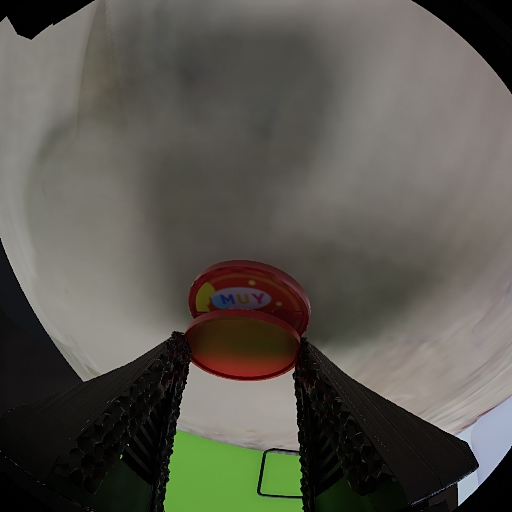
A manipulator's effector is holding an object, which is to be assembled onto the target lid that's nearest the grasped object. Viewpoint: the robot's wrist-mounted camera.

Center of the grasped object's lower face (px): x=241, y=347
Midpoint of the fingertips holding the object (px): x=241, y=348
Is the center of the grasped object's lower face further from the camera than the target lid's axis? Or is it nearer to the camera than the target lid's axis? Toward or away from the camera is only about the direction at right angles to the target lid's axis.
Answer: Further
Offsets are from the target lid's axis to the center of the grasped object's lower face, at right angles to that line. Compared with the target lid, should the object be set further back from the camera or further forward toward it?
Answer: Further forward
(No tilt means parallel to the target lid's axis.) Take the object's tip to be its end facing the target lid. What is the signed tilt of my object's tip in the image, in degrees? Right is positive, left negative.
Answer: -6°
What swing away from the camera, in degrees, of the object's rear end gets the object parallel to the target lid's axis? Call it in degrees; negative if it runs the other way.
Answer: 1
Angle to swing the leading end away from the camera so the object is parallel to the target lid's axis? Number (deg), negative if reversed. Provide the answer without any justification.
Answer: -1
